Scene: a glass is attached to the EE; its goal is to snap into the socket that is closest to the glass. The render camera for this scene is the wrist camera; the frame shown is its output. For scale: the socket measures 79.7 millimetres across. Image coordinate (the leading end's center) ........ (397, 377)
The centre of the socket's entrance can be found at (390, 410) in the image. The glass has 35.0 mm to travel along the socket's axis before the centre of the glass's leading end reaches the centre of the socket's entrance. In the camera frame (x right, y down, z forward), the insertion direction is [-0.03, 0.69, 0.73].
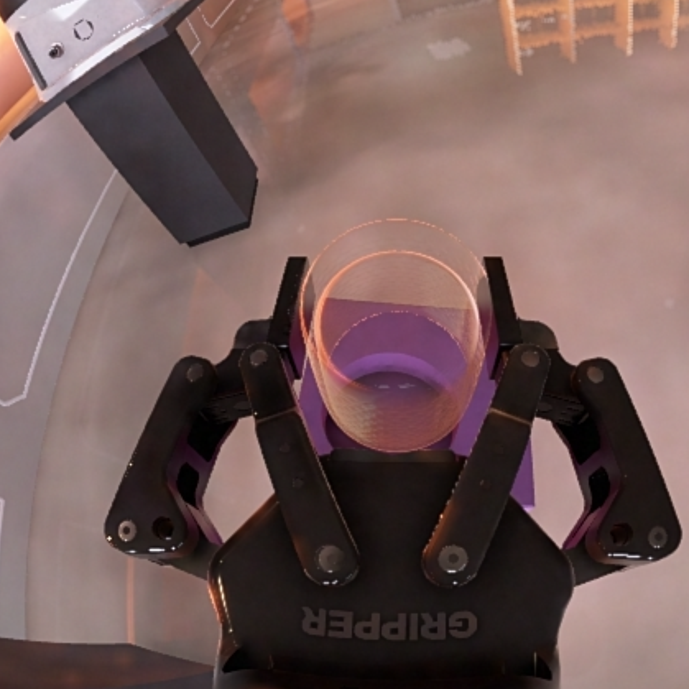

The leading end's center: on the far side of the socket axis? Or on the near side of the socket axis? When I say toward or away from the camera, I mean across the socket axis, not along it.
far side

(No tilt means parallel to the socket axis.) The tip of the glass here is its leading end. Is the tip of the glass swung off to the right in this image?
Yes.

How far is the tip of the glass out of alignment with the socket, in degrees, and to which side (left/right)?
1.9 degrees, right

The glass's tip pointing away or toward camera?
away

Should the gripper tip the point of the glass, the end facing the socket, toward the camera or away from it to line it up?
Toward the camera

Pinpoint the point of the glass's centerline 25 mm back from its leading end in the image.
(397, 362)

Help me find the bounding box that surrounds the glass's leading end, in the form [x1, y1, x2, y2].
[321, 308, 472, 451]

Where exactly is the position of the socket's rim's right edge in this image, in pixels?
(459, 417)

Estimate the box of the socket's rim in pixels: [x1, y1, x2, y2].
[321, 353, 459, 476]

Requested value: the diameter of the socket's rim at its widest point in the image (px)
138

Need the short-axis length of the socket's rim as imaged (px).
124

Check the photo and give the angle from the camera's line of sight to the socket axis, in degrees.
24.0

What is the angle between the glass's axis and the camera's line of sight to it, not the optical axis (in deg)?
15.6

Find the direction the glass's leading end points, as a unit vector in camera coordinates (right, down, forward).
[0.03, 0.51, 0.86]

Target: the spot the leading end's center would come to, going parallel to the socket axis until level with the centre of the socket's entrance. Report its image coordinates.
(393, 405)

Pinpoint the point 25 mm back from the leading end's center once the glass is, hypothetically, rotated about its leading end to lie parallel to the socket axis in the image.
(400, 351)
